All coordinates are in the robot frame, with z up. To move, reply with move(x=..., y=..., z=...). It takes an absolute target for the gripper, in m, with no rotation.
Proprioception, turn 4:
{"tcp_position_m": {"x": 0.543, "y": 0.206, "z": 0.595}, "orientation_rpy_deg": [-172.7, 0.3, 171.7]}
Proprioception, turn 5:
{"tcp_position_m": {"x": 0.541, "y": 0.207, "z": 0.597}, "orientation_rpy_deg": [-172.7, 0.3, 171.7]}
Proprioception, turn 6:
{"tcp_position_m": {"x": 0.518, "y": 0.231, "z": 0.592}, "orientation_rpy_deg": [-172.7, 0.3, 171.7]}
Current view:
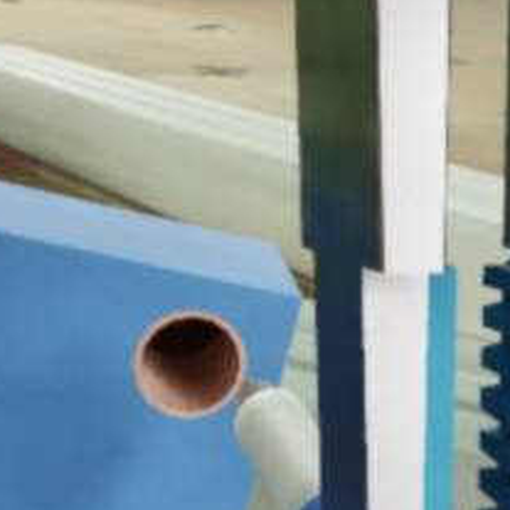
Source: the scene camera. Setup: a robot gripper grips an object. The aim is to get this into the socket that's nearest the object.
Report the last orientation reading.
[-172.7, 0.3, 171.7]
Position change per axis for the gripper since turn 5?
{"x": -0.023, "y": 0.024, "z": -0.005}
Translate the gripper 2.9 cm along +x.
move(x=0.547, y=0.231, z=0.592)
